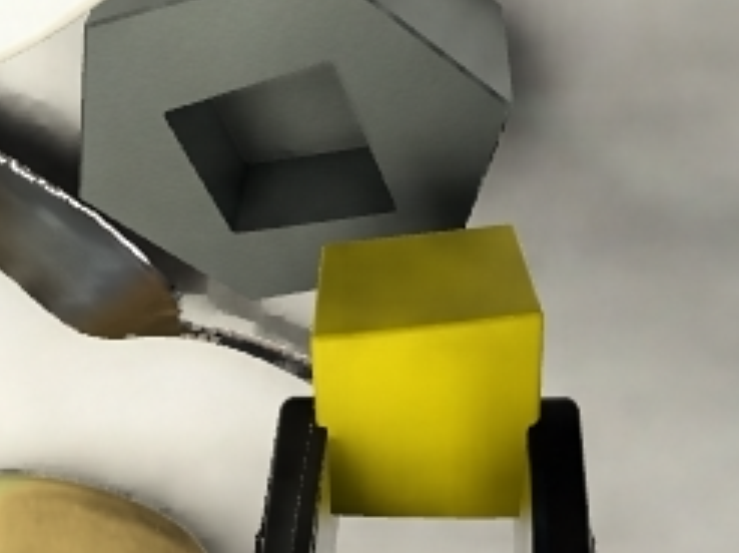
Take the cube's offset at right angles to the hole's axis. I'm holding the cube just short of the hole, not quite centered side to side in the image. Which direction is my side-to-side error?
Rightward.
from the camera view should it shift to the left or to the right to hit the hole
to the left
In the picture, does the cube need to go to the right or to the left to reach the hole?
It needs to go to the left.
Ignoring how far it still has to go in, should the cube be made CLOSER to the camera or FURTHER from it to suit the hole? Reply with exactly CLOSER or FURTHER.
CLOSER
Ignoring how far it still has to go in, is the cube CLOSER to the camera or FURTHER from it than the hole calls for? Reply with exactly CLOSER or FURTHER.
FURTHER
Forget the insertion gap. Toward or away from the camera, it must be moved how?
Toward the camera
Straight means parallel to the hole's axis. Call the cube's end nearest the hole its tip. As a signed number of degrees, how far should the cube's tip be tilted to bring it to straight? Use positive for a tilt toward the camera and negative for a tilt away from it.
+25°
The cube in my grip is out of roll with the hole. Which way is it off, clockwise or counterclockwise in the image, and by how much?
Clockwise, by 16°.
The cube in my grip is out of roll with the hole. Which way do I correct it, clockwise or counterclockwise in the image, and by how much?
Counterclockwise, by 16°.
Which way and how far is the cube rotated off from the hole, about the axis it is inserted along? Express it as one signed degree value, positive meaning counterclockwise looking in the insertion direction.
-16°
